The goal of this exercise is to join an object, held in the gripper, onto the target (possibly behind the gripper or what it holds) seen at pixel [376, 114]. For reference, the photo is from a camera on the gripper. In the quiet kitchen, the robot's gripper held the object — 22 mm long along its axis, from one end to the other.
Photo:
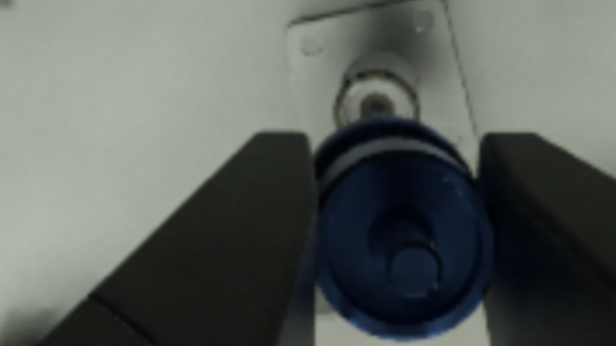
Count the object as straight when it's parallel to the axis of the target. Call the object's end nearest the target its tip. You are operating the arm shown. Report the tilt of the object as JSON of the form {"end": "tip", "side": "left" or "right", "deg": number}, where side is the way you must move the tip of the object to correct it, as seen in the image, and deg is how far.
{"end": "tip", "side": "right", "deg": 6}
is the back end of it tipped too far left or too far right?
right
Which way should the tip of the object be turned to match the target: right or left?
Right
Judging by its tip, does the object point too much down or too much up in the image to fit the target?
down
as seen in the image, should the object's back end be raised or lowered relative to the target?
it should be lowered.
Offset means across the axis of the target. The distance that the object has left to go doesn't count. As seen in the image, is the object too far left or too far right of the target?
Too far right
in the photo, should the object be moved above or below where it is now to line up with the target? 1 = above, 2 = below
1
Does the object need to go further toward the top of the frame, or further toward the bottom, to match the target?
Further toward the top
